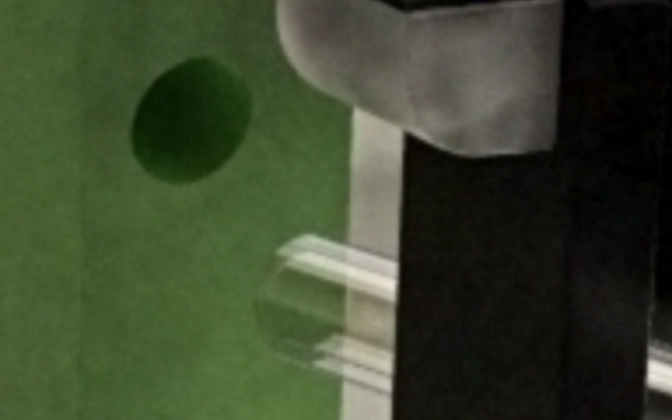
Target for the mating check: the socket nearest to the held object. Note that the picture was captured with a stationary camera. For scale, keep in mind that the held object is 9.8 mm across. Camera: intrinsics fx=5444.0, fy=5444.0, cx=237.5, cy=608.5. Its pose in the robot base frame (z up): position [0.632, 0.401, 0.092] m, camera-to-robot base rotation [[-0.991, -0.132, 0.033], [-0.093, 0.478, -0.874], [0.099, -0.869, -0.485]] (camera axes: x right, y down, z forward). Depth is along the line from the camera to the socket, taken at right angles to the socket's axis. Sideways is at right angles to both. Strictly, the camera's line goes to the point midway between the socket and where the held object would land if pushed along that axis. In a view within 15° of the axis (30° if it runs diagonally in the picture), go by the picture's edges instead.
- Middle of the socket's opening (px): (191, 121)
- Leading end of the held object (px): (308, 298)
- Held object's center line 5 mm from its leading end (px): (342, 310)
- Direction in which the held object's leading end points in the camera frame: [-0.49, -0.22, 0.84]
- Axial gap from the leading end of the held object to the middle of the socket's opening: 15.2 mm
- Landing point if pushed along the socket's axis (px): (210, 214)
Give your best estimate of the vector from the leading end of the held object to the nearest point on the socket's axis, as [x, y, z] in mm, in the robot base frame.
[2.1, 1.5, 8.2]
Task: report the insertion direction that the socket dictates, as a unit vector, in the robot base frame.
[0.57, -0.82, 0.00]
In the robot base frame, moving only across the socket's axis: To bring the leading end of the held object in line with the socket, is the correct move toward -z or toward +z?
+z
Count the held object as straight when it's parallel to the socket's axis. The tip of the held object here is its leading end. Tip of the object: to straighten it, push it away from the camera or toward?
Toward
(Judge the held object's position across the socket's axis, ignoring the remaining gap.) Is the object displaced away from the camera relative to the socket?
Yes
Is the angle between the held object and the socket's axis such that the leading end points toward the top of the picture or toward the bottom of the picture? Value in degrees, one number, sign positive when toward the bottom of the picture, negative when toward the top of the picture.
11.4
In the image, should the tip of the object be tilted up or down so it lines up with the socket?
up
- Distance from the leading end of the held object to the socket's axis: 8.6 mm
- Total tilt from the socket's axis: 15.5 deg
